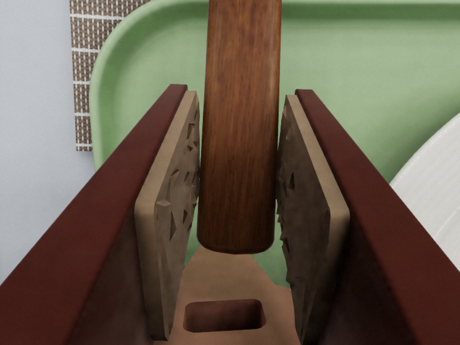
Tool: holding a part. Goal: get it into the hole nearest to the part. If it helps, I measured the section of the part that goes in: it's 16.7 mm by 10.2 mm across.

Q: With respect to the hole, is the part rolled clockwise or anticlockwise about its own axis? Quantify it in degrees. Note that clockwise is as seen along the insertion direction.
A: Clockwise, 4°

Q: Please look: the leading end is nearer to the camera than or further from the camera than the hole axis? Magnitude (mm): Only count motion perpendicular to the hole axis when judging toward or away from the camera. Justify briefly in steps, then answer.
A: Leading end at (235, 250), hole at (224, 314)
Gap along the axis ≈ 15.6 mm
Pushed straight in, it lands at (236, 314)
Its miss has a component of 0.7 px nearer to the camera
Scale that way ≈ 2.56 px/mm
Offset = 0.7 / 2.56 = 0.3 mm
Final answer: Nearer, 0.3 mm

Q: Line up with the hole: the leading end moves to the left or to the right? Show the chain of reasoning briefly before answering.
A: Leading end at (235, 250), hole at (224, 314)
Gap along the axis ≈ 15.6 mm
Pushed straight in, it lands at (236, 314)
Its miss has a component of 12.6 px to the right
Scale that way ≈ 4.35 px/mm
Offset = 12.6 / 4.35 = 2.9 mm
Final answer: Left

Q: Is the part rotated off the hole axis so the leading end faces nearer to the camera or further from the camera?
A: Nearer

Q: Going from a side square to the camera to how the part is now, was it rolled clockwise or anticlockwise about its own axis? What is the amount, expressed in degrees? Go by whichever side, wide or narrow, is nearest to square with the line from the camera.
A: Anticlockwise, 1°

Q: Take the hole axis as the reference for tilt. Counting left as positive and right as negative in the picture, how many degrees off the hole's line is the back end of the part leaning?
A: -4°

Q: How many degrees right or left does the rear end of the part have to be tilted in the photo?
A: 4° left.
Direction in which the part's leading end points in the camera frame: [-0.04, 1.00, 0.08]
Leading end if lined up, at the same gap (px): (222, 250)
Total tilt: 6°
